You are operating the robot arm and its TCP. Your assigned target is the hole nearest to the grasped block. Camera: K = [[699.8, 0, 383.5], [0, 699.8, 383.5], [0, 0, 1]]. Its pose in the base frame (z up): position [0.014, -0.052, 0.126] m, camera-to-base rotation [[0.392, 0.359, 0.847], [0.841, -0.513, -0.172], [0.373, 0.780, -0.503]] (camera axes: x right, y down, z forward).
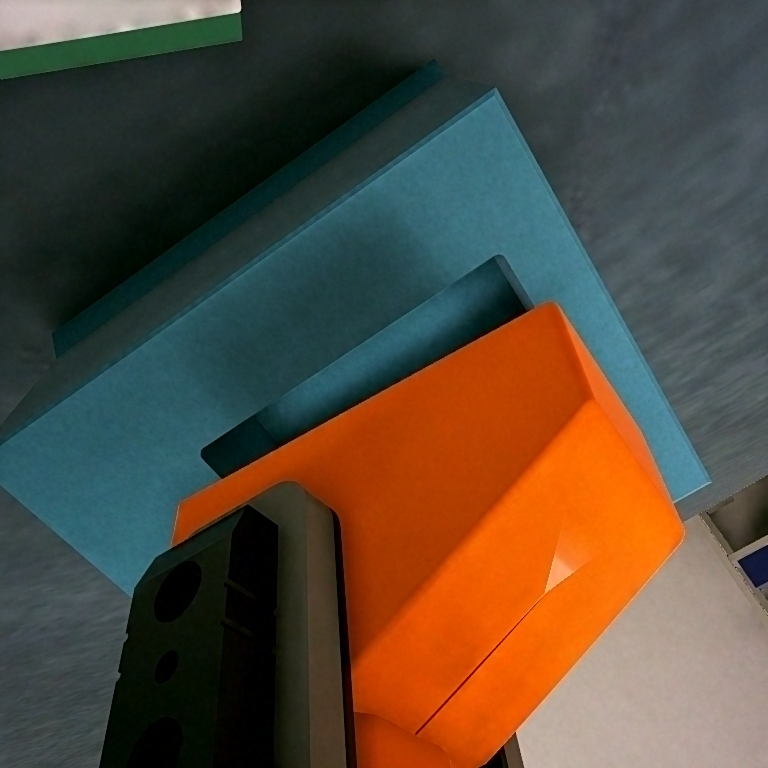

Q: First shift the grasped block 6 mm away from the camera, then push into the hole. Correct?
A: No. Tilt the grasped block's back end 4° right and 16° towards the camera, pivoting on its leading end. Twist it 2° clockwise, as seen from its back end. Then make that move, and slide it straight in.
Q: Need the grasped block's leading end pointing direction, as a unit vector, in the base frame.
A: [0.36, 0.18, -0.92]
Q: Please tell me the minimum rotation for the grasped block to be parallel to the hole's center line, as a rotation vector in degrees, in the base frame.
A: [-8, -13, -6]
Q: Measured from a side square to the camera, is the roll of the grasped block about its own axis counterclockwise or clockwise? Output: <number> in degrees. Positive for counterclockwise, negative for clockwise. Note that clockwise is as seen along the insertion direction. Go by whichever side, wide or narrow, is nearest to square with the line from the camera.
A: 30
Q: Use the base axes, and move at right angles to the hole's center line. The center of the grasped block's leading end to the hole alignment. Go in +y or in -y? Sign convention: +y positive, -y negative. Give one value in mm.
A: -3
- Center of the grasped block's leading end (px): [404, 469]
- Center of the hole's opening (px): [392, 422]
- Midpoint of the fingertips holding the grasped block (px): [346, 626]
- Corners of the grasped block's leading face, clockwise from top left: [174, 502], [552, 294], [644, 434], [304, 586]
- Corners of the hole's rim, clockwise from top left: [196, 452], [501, 251], [587, 393], [303, 564]
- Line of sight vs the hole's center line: 30°
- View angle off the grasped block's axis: 50°
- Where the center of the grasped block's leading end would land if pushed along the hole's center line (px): [389, 393]
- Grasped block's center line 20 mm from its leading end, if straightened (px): [421, 557]
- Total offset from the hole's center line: 6 mm
